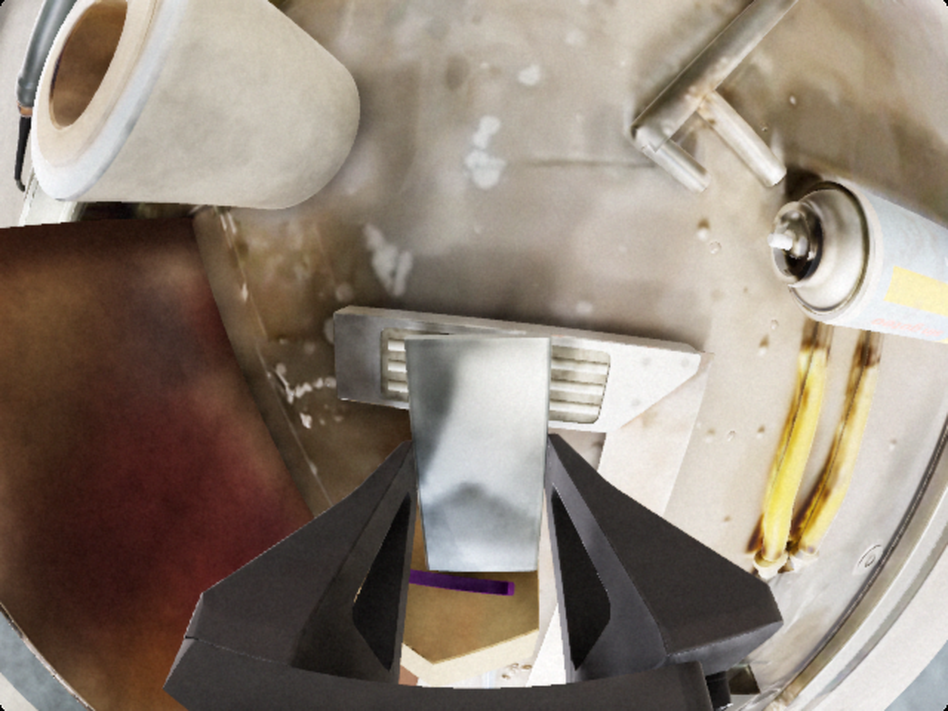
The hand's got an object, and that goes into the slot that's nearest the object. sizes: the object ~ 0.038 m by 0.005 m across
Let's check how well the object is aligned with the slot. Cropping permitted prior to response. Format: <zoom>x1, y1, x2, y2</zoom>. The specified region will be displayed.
<zoom>240, 250, 680, 690</zoom>
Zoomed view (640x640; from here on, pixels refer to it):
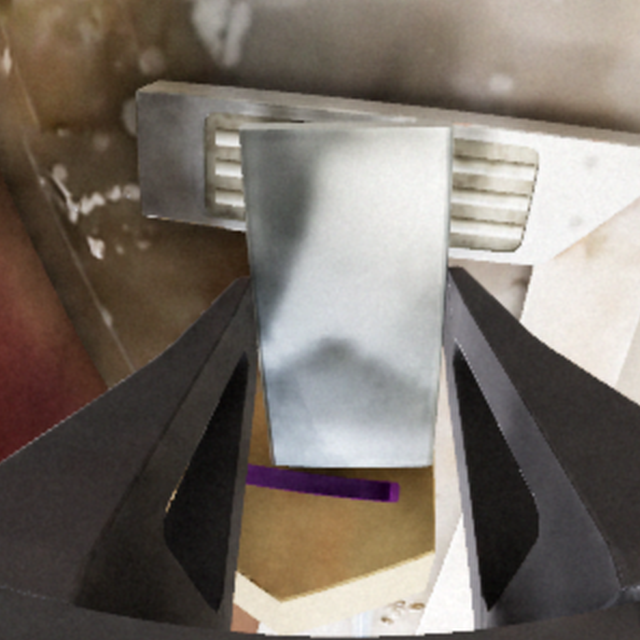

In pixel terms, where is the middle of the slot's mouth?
[308, 483]

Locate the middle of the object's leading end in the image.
[351, 459]

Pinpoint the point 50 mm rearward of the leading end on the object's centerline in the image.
[348, 277]

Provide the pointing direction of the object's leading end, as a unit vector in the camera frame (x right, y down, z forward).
[0.02, 0.96, 0.27]

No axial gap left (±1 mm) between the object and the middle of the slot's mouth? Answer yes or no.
no

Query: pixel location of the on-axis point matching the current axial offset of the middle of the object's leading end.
[309, 466]

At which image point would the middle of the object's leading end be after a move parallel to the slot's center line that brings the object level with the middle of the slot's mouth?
[350, 476]

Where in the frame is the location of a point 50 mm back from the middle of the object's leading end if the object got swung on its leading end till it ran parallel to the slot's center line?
[366, 276]

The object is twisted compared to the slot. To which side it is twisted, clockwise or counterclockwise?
Counterclockwise

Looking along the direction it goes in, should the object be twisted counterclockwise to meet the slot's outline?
No.

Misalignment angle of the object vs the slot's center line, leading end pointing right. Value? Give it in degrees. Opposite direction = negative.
4.0

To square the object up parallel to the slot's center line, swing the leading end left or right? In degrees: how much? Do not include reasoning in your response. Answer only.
left, 4.0°

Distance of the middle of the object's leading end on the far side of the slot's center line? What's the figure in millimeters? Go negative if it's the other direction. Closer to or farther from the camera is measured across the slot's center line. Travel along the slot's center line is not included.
3.0
